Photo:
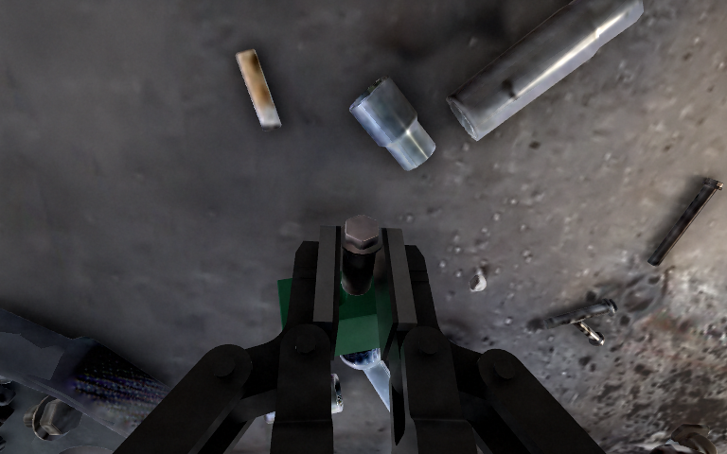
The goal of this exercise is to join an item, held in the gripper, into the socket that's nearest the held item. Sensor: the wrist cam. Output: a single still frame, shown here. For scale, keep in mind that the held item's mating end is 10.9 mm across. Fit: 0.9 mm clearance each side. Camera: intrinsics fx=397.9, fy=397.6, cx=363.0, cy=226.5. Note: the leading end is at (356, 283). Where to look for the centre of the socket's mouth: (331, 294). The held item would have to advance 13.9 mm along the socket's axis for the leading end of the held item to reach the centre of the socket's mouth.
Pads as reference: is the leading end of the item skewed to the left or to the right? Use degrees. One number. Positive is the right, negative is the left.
1.9
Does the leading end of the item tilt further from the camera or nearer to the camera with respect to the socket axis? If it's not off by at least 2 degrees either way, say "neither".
Nearer
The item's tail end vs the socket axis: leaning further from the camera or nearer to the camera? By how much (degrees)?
3.1 degrees further
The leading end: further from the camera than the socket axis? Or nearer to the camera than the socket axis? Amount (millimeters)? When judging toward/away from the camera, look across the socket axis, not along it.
3.1 mm nearer
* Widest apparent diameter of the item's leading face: 30 px
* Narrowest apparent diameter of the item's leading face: 24 px
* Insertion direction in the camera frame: [-0.08, 0.64, 0.76]
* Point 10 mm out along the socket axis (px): (331, 280)
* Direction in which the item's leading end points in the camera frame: [-0.08, 0.68, 0.73]
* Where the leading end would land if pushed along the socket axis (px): (354, 302)
